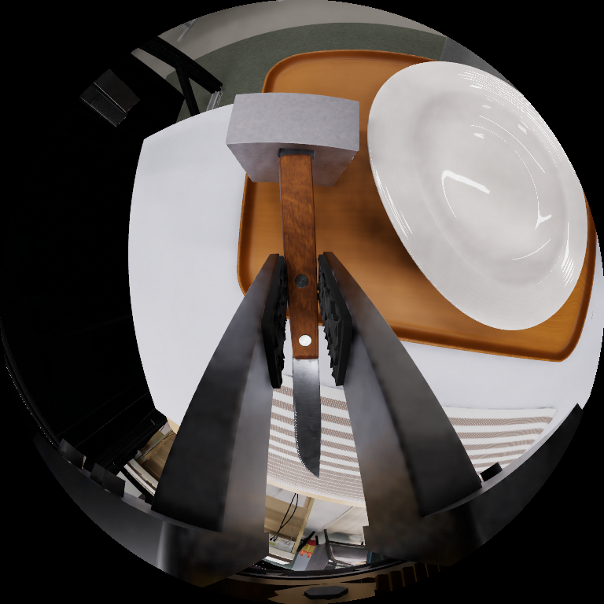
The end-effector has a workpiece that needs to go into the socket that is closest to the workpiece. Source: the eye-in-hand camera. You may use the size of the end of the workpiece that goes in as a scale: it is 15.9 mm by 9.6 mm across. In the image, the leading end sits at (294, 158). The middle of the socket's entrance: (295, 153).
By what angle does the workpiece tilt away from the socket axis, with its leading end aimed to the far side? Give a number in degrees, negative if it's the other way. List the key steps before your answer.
If it were straight, the workpiece would be seen about 66° from end-on
It's seen about 60° from end-on
Its rear end leans 66 - 60 = 6° to the near side, so its leading end points to the far side
So: 6
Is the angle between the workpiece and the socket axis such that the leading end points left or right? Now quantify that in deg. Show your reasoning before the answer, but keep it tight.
Leading end at (294, 158)
50 mm back along its center line: (299, 256)
If it were straight, that would be at (286, 256)
The difference has a component of 12.8 px right
At about 2.15 px/mm, that's 12.8 / 2.15 = 6.0 mm
Its rear end leans asin(6.0 / 50) = 7° that way, so its leading end points left
So: Left, 7°
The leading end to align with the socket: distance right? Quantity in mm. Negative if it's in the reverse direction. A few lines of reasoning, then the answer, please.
Leading end at (294, 158), socket at (295, 153)
Gap along the axis ≈ 3.3 mm
Pushed straight in, it lands at (295, 152)
Its miss has a component of 0.8 px left
Scale that way ≈ 2.03 px/mm
Offset = 0.8 / 2.03 = 0.4 mm
So: 0.4
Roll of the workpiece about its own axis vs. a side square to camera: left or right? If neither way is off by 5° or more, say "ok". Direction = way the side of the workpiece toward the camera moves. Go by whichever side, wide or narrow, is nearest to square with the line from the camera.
ok
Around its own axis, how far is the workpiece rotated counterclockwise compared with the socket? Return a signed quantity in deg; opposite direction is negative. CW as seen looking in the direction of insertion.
2
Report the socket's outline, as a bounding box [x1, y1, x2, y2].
[277, 148, 315, 159]
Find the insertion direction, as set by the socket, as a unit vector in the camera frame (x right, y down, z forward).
[0.07, -0.96, -0.27]
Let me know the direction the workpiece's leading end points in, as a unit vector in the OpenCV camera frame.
[-0.05, -0.98, -0.17]
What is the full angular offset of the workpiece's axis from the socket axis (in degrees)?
10°
